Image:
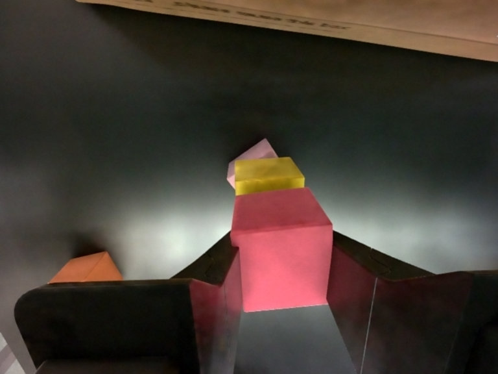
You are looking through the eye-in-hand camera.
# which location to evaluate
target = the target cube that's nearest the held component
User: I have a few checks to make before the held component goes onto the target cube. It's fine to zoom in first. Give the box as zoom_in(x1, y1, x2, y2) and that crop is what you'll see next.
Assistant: zoom_in(180, 150, 350, 320)
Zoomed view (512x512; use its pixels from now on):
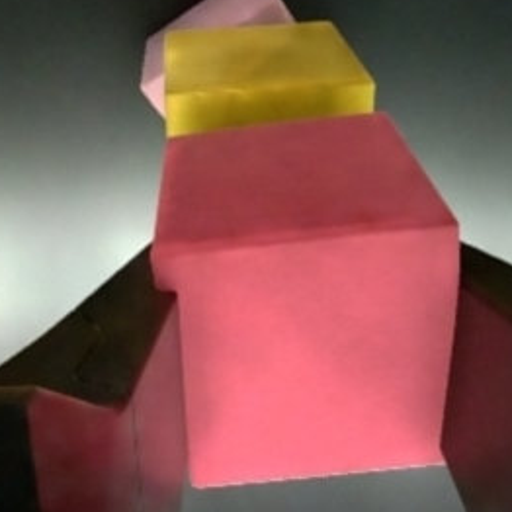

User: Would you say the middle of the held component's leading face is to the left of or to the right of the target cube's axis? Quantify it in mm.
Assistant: right, 0.2 mm

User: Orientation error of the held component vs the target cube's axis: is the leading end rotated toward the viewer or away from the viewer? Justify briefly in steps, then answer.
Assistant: If it were straight, the held component would be seen about 34° from end-on
It's seen about 31° from end-on
Its rear end leans 34 - 31 = 3° toward the viewer, so its leading end points away from the viewer
Answer: away

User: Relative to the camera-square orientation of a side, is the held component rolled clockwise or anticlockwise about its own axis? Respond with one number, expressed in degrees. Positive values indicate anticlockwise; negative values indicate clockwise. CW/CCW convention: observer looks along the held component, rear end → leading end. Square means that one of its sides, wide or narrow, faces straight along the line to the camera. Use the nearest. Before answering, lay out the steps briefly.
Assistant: Across its leading end, its midline runs from (178, 231) to (389, 209)
Square to the camera, that would run from (180, 240) to (389, 200)
So it's rolled about 6° clockwise
Answer: -6

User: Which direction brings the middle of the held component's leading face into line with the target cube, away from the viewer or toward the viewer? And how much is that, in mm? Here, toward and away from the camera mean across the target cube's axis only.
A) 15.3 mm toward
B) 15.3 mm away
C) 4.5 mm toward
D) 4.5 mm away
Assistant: C

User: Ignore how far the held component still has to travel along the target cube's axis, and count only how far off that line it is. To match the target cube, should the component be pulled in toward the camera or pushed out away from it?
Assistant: Pulled in

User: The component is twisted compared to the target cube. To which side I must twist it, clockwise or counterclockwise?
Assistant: Clockwise

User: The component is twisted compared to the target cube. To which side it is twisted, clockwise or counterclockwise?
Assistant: Counterclockwise
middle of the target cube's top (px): (271, 179)
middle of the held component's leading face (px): (283, 220)
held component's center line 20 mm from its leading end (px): (298, 293)
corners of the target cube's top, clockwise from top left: (162, 93), (377, 79), (367, 256), (176, 269)
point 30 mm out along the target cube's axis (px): (300, 289)
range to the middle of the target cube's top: 12.2 cm
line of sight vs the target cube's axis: 30°
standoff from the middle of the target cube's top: 6.3 mm
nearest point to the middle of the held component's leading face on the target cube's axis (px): (276, 198)
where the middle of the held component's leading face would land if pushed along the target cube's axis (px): (278, 201)
